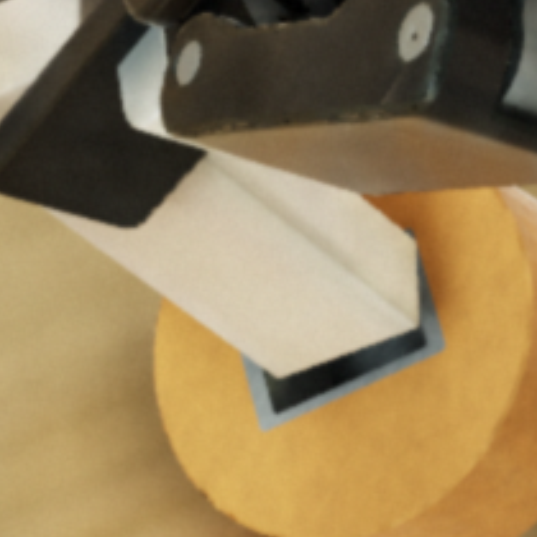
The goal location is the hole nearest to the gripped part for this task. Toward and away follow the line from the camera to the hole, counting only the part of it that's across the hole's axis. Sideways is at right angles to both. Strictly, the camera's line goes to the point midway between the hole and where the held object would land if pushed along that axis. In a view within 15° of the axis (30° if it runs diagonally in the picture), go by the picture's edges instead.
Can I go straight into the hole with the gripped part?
Not yet. Tilt the gripped part's back end 8 deg down in the image and 12 deg closer to the camera, pivoting on its leading end. Twist it 7 deg counterclockwise, as seen from its back end. Shift the gripped part 3.0 mm down in the image and 3.9 mm farther from the camera. Then guide it straight in.

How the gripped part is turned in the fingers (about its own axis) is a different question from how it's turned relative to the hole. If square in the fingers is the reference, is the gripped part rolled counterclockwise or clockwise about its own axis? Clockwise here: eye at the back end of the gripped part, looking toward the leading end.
clockwise

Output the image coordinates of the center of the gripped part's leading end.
[347, 311]

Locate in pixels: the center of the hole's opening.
[336, 330]

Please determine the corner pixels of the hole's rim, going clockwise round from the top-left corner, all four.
[247, 315], [399, 244], [427, 345], [274, 415]

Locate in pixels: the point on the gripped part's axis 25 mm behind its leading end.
[241, 229]

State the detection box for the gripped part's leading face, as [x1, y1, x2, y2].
[276, 240, 421, 381]

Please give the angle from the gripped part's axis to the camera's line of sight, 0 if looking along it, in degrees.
45

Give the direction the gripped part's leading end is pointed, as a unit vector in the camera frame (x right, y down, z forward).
[0.53, 0.41, 0.75]

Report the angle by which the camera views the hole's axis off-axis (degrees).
32

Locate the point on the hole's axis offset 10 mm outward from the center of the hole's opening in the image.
[301, 312]

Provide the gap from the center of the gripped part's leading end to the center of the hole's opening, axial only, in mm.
5.8

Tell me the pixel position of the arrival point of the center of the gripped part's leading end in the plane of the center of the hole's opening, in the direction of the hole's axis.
[367, 321]

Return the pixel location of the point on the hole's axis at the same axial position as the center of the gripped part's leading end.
[316, 320]
